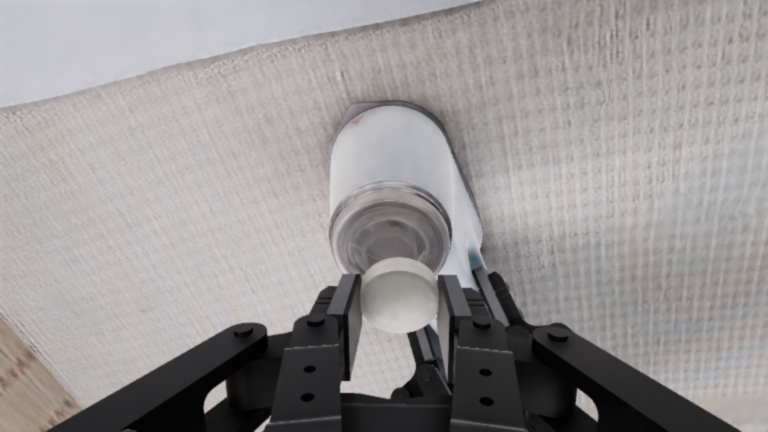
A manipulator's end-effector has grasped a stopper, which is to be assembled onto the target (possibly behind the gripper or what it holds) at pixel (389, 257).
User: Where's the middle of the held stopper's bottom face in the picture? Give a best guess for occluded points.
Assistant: (399, 289)

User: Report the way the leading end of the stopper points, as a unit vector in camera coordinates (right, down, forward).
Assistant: [0.03, -0.48, 0.88]

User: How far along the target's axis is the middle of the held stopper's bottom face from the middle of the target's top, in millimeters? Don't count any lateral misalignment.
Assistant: 18.4 mm

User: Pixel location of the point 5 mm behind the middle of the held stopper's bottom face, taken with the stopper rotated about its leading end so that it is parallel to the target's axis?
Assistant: (399, 298)

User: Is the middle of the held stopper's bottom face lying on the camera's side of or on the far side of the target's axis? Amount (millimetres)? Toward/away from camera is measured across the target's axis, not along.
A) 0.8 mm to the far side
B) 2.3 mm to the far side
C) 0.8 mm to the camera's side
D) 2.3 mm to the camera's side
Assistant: B

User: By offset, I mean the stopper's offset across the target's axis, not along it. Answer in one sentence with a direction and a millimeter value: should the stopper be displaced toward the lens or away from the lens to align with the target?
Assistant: It should be displaced 2.3 mm toward the lens.

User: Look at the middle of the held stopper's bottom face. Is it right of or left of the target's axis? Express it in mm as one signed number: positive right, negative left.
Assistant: 4.0

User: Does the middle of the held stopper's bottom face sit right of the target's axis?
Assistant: yes
